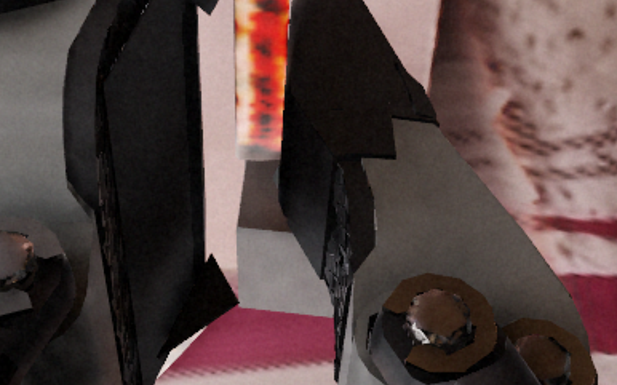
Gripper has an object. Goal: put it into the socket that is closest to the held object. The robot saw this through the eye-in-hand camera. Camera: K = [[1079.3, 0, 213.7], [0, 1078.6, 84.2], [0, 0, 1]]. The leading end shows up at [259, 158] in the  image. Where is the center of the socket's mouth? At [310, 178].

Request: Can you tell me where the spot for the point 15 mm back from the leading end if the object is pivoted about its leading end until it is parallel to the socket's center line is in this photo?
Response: [259, 93]
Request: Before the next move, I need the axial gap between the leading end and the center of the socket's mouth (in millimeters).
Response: 7.6
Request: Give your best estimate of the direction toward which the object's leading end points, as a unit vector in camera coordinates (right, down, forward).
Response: [0.02, 0.70, 0.71]
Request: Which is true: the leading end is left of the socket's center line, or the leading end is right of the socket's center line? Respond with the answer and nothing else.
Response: left
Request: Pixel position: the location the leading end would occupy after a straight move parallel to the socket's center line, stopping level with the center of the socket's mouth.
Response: [259, 187]
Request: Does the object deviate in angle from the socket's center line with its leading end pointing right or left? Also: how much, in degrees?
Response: 0.2 degrees left
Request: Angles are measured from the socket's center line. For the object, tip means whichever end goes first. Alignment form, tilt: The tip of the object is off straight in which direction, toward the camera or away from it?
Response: The tip is off straight by 8.2° toward the camera.
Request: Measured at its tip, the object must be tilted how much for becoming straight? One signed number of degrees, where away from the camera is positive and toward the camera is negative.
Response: +8.2°
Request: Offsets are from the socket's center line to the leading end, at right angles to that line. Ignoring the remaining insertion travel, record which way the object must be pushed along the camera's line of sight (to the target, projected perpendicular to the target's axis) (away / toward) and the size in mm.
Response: Away, 1.8 mm
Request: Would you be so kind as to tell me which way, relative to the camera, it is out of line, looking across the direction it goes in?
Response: Toward the camera
